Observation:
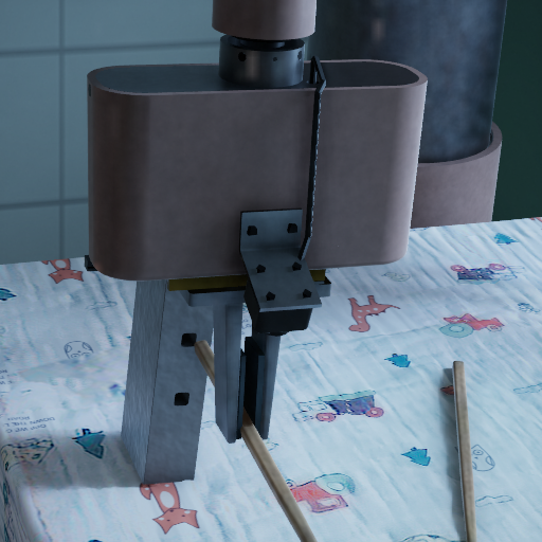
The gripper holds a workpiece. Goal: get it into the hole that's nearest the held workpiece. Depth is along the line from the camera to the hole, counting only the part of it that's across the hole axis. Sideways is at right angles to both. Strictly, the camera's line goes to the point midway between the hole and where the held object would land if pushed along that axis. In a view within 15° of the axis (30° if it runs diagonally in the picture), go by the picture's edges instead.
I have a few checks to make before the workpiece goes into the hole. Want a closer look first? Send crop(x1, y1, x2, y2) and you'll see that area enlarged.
crop(150, 270, 260, 380)
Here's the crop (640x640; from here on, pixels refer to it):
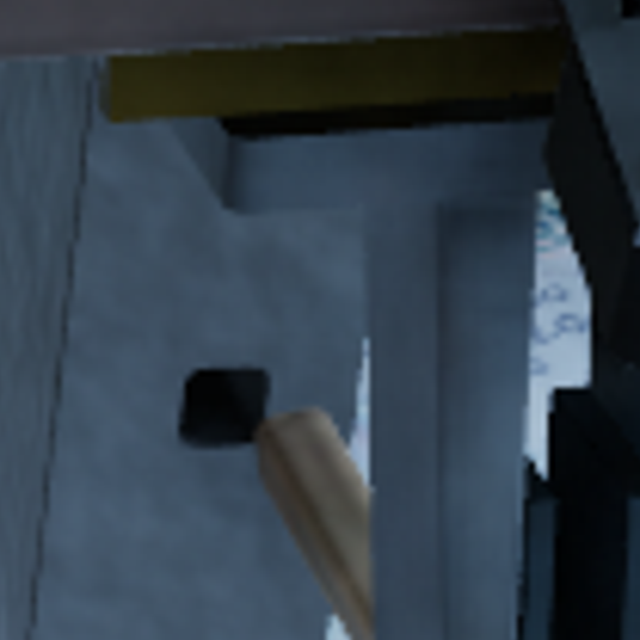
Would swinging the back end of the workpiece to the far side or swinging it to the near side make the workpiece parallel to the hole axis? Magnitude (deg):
Far side, 1°
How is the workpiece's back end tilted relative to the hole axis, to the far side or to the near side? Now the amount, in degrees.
Near side, 1°
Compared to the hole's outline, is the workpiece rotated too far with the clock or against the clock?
against
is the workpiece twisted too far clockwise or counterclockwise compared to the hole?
counterclockwise
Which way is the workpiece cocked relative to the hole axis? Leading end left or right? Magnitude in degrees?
Right, 1°
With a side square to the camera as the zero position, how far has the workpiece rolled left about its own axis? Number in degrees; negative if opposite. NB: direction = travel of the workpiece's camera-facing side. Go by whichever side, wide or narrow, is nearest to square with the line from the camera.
-19
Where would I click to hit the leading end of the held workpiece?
(287, 435)
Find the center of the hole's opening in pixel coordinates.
(224, 407)
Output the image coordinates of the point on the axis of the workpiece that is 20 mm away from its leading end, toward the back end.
(349, 545)
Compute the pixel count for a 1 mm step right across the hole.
11.4
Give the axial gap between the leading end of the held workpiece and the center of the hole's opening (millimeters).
10.4 mm
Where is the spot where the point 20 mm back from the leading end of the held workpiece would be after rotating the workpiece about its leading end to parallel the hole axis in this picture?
(354, 545)
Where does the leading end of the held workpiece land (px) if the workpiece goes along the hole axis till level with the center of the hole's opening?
(254, 380)
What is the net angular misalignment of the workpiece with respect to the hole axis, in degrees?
1°
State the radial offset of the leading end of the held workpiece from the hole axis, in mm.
3.6 mm
